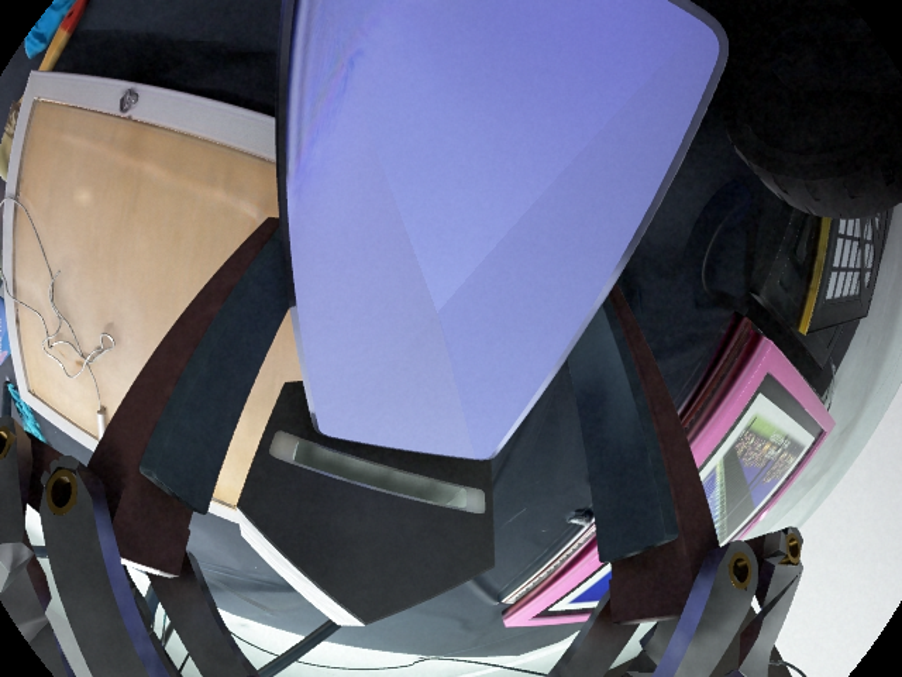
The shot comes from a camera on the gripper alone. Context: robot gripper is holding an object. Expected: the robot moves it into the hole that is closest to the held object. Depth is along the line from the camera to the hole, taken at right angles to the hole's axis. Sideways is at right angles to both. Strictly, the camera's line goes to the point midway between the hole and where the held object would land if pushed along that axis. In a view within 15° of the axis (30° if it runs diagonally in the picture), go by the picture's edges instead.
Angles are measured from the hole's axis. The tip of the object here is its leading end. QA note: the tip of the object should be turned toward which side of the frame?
Left

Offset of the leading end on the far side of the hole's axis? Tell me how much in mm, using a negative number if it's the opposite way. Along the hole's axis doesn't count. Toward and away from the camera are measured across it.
+14.2

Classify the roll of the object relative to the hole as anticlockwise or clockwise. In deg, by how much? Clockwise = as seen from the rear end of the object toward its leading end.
1.1° anticlockwise

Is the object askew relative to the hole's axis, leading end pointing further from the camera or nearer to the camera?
further

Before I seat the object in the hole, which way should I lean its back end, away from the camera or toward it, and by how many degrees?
Away from the camera, by 12.3 degrees.
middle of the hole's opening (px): (384, 478)
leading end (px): (404, 442)
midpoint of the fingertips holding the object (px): (443, 260)
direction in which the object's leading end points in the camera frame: [-0.20, 0.66, 0.72]
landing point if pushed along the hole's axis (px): (397, 451)
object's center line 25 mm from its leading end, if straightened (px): (430, 409)
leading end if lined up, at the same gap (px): (391, 470)
